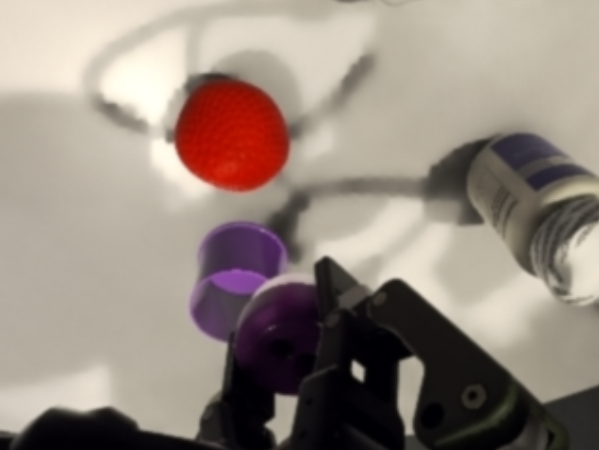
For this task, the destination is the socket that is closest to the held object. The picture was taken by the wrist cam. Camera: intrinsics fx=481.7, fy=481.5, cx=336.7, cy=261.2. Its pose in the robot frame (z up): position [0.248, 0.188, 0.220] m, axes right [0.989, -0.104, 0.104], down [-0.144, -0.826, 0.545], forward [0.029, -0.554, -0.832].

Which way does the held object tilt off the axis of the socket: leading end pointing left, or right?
right
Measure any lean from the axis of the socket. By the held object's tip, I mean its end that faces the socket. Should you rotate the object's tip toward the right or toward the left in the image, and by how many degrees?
Toward the left, 4°
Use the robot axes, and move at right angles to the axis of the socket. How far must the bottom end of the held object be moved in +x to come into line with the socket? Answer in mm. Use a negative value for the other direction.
-28.1
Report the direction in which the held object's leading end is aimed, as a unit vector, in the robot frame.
[0.05, -0.07, -1.00]
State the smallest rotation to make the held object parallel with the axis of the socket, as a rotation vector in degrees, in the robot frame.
[4, 3, 0]
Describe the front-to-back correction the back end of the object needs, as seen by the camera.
Leaning away from the camera
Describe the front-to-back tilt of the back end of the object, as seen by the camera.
Leaning toward the camera
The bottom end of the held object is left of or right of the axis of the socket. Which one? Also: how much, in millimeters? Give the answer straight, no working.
25.7 mm right
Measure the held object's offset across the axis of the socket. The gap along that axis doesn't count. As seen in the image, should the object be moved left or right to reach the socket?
Left
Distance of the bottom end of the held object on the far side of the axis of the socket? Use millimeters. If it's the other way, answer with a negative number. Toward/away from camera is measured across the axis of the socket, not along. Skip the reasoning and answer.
-14.6
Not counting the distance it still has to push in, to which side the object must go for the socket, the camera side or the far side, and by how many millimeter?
To the far side, 14.6 mm.
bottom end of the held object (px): (297, 314)
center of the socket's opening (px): (238, 309)
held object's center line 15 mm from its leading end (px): (296, 336)
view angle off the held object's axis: 36 deg
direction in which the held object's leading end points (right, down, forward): [-0.05, -0.49, 0.87]
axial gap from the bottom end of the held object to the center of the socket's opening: 21.1 mm
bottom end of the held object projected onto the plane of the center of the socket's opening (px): (295, 284)
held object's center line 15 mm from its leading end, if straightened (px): (298, 338)
